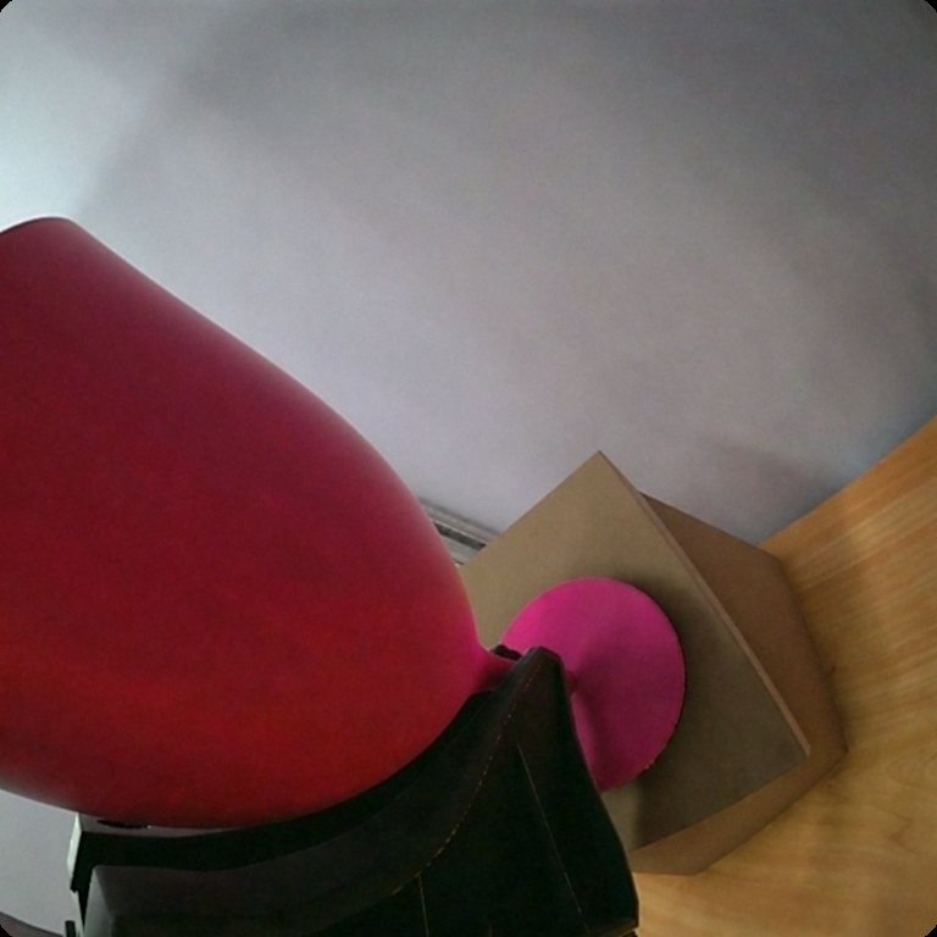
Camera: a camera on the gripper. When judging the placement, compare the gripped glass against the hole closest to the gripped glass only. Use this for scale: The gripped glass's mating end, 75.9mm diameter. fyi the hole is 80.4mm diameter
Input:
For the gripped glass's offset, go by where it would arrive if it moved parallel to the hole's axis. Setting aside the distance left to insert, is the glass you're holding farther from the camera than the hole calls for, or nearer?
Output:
Nearer

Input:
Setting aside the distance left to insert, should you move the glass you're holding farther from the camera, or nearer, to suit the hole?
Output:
Farther

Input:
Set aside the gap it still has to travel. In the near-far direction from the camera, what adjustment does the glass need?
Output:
Move it farther from the camera.
